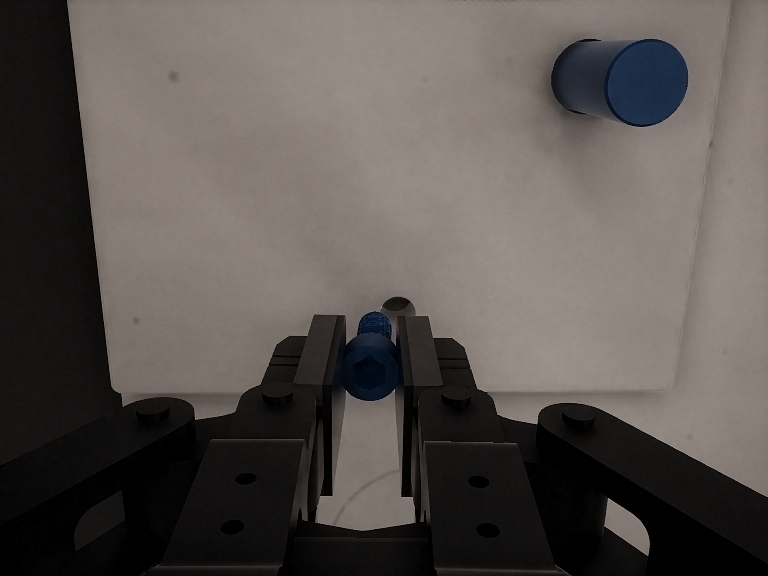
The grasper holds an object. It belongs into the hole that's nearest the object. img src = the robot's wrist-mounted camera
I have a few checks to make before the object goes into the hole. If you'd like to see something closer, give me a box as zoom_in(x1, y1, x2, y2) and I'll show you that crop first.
zoom_in(320, 300, 460, 440)
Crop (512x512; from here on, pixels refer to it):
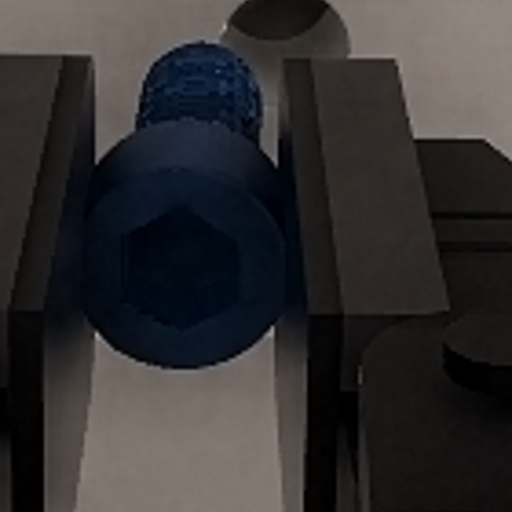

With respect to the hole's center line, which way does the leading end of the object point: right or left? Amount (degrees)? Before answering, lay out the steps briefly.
Leading end at (201, 99)
20 mm back along its center line: (187, 215)
If it were straight, that would be at (209, 221)
The difference has a component of 21.7 px left
At about 16.76 px/mm, that's 21.7 / 16.76 = 1.3 mm
Its back end leans asin(1.3 / 20) = 4° that way, so its leading end points right
Answer: Right, 4°

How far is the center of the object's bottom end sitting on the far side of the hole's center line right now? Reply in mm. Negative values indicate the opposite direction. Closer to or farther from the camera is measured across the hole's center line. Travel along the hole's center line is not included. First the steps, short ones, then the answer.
Leading end at (201, 99), hole at (284, 50)
Gap along the axis ≈ 9.8 mm
Pushed straight in, it lands at (198, 49)
Its miss has a component of 10.2 px toward the camera
Scale that way ≈ 13.32 px/mm
Offset = 10.2 / 13.32 = 0.8 mm
Answer: -0.8
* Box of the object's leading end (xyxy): [140, 41, 263, 157]
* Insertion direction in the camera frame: [-0.04, -0.31, 0.95]
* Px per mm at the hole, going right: 14.2
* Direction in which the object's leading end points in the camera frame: [0.03, -0.29, 0.96]
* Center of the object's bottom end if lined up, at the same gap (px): (292, 100)
